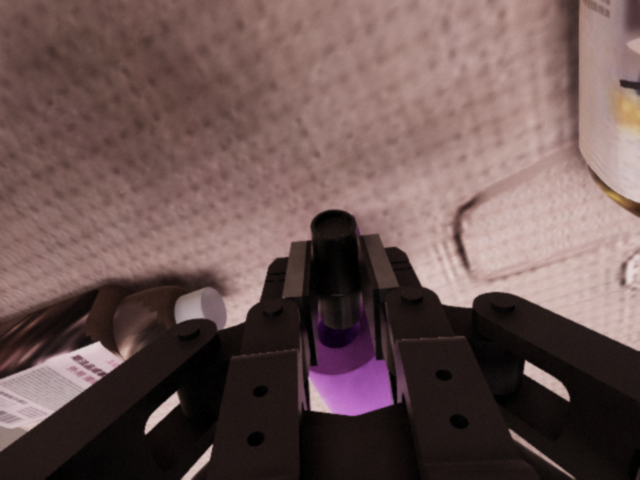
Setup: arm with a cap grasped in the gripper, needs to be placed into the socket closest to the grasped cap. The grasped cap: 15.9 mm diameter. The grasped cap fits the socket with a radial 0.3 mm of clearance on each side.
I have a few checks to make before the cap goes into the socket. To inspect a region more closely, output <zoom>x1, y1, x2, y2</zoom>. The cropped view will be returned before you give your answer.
<zoom>250, 190, 420, 360</zoom>
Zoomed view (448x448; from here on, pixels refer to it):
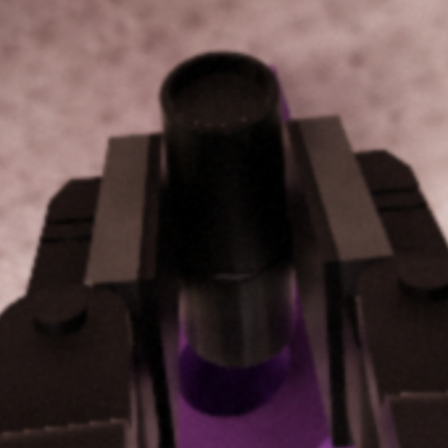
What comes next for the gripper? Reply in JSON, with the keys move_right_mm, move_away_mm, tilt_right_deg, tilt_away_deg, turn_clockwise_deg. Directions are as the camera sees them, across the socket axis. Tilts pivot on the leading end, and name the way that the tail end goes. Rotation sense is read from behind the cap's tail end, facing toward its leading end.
{"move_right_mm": -3.4, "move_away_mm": -2.4, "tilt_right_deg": -11, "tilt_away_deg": 5, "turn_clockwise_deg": 0}
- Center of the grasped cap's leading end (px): (238, 319)
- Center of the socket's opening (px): (232, 365)
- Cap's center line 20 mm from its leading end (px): (230, 226)
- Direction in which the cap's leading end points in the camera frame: [0.08, 0.71, 0.70]
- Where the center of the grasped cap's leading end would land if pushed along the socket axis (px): (248, 342)
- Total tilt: 12 degrees
